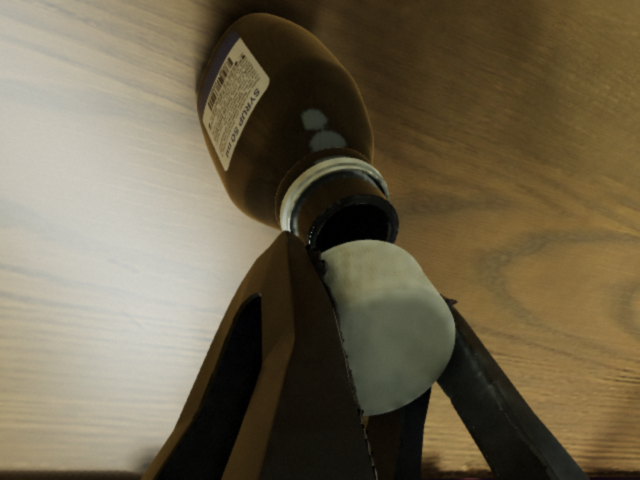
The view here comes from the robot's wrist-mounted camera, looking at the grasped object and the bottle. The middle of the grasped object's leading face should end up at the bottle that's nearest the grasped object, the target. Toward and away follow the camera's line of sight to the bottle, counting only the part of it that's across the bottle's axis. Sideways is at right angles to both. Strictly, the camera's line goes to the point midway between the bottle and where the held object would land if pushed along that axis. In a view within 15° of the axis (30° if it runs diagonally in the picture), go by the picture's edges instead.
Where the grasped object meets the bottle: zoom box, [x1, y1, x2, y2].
[160, 100, 510, 450]
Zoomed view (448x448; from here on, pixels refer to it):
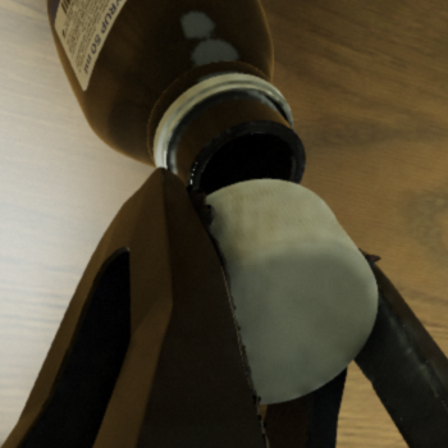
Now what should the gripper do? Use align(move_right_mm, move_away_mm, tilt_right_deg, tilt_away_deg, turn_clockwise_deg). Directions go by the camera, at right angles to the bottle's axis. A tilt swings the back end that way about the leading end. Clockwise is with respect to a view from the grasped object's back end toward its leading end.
align(7.4, 12.2, 0, 8, 0)
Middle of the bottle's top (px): (248, 177)
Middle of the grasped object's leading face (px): (248, 264)
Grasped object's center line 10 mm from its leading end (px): (271, 303)
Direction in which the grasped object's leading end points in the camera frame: [-0.27, -0.47, 0.84]
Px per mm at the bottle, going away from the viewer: 4.0
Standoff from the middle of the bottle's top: 30.8 mm
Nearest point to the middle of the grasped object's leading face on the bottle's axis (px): (316, 284)
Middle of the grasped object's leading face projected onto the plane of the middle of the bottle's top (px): (187, 154)
